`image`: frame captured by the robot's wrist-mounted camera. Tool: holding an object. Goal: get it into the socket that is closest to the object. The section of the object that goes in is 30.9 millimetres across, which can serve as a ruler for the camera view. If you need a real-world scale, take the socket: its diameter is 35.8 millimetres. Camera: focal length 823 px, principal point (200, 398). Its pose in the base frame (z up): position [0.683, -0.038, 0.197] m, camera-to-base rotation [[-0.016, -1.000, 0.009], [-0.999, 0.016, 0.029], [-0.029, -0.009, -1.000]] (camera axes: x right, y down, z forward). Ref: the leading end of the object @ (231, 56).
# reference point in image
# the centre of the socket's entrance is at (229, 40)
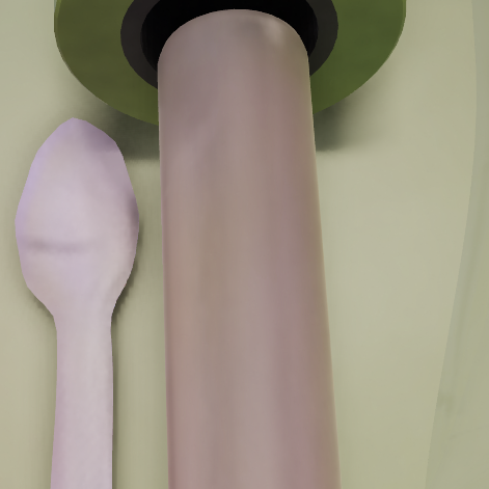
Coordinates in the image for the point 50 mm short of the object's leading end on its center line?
(244, 288)
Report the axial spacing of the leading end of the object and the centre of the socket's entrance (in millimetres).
1.4 mm
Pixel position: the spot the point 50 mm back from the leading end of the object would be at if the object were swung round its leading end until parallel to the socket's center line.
(242, 291)
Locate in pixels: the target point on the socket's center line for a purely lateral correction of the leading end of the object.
(229, 47)
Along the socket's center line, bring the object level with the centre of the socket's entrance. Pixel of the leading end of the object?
(231, 50)
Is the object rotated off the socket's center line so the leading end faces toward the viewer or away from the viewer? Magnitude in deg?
Away, 1°
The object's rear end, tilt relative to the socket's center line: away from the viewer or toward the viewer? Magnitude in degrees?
Toward, 1°
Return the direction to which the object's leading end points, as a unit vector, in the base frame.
[0.97, 0.03, -0.24]
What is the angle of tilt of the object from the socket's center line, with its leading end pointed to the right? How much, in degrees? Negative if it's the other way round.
0
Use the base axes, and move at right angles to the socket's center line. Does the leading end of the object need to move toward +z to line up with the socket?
Yes
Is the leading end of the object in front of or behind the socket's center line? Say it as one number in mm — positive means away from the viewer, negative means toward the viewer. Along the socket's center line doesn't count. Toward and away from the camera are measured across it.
3.1
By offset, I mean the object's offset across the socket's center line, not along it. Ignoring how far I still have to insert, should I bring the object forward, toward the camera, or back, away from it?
I should bring it forward.
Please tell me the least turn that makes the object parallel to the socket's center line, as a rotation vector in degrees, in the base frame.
[0, -1, 0]
